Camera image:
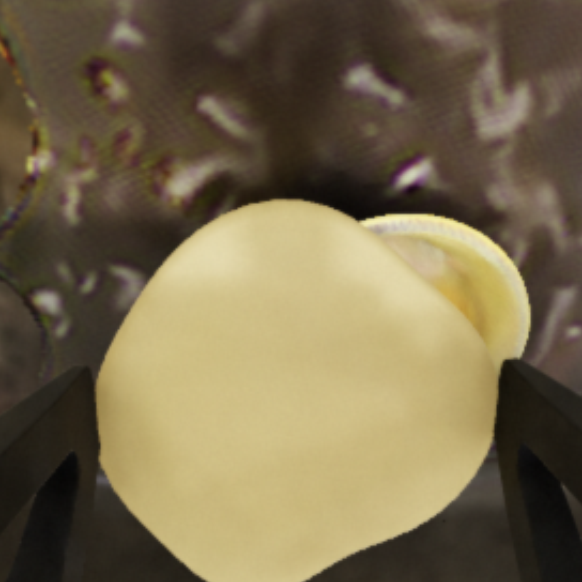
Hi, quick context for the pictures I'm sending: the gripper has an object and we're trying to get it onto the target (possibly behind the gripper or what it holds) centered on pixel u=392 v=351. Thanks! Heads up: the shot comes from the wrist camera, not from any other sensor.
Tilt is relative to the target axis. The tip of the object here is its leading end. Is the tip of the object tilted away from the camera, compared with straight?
Yes

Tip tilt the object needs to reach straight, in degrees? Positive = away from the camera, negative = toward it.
-11°

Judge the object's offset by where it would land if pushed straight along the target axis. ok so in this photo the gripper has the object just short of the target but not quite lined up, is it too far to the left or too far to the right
too far to the left

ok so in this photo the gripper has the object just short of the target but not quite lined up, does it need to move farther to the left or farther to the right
farther to the right
